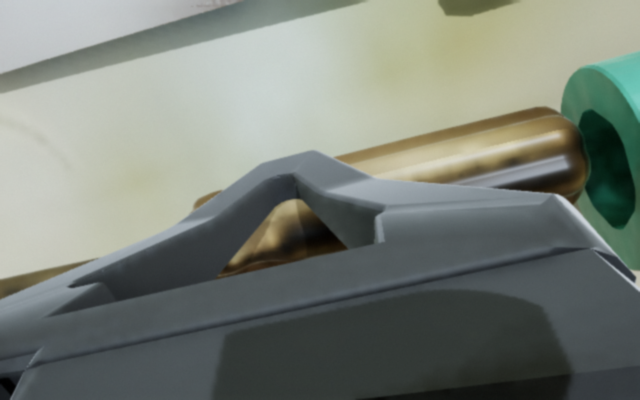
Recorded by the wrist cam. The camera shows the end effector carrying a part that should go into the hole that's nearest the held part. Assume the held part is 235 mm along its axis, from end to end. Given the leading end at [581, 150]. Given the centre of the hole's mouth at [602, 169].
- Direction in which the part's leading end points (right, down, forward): [0.96, -0.24, -0.15]
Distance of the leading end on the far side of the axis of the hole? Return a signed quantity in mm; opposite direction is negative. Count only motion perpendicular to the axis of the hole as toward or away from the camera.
2.2
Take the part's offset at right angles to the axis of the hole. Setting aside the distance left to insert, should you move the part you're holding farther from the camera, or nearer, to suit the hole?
Nearer
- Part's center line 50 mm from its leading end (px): [348, 207]
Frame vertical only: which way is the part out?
Toward the top
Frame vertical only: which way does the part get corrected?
Toward the bottom
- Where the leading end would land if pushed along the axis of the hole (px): [591, 148]
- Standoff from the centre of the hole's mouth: 2.0 mm
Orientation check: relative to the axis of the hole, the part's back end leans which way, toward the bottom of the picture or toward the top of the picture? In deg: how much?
0 degrees
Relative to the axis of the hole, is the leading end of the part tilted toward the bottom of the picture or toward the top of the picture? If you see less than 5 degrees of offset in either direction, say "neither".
neither
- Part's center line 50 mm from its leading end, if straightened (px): [348, 208]
